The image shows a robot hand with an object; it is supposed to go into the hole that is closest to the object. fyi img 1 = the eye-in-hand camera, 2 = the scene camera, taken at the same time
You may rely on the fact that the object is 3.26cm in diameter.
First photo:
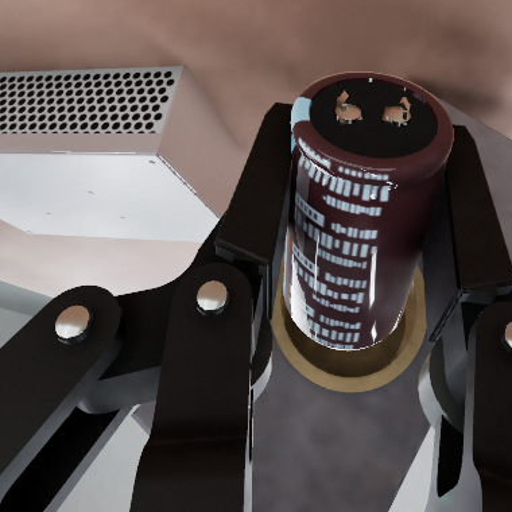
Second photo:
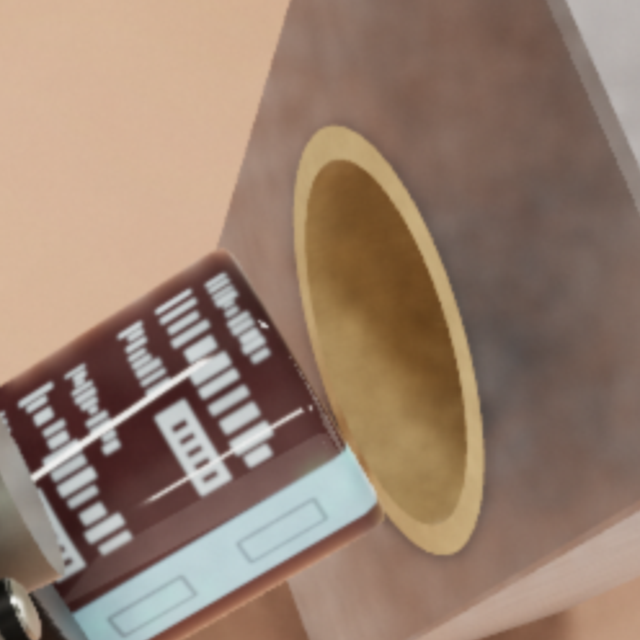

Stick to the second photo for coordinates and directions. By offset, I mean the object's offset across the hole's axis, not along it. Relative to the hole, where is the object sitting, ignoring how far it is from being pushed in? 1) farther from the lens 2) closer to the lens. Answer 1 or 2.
2
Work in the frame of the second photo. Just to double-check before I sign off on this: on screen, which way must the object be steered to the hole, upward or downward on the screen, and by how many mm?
Upward, 1 mm
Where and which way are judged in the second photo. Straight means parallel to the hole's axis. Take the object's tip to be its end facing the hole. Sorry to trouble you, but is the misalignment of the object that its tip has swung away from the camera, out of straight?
No
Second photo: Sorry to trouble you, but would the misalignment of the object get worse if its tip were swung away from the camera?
No
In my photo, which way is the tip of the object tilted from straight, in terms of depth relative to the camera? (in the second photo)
Toward the camera
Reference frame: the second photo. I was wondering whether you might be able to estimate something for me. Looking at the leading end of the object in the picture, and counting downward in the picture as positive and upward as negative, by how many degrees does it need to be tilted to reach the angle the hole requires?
+14°
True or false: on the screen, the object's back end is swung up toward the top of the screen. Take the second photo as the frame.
False
